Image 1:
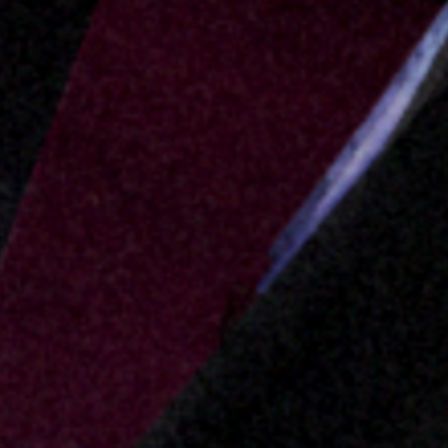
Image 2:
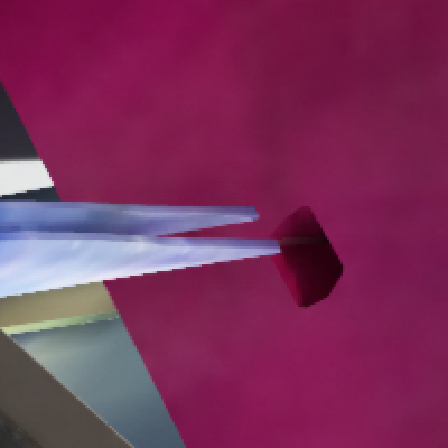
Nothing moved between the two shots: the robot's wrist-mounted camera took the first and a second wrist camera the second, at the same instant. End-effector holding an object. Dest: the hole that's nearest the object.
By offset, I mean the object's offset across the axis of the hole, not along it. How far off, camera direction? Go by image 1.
3.3 mm too far from the camera.

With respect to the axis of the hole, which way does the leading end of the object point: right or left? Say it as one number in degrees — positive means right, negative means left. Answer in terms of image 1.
-14

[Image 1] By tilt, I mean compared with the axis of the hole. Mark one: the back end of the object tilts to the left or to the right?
right

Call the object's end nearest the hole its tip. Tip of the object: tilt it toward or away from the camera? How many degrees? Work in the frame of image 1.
Toward, 10°

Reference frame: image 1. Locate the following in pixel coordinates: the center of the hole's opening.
[258, 320]

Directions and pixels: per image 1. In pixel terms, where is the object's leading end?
[266, 270]

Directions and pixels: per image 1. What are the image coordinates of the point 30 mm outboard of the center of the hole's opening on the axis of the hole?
[339, 67]

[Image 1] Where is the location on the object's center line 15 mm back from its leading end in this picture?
[342, 189]

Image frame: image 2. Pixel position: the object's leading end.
[264, 230]

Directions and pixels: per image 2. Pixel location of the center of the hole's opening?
[304, 258]

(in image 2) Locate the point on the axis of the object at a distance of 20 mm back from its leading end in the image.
[163, 239]

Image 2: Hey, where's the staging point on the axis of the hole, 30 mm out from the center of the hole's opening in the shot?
[51, 276]

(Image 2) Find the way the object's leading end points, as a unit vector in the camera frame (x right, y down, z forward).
[0.45, 0.14, 0.88]

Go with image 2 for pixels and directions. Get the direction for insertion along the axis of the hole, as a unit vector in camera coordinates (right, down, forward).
[0.70, 0.11, 0.71]

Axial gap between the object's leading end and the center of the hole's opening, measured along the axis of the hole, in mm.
2.4 mm

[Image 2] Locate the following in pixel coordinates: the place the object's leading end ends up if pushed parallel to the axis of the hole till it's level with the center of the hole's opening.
[282, 229]

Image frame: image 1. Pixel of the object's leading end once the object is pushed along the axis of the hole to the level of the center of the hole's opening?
[260, 289]
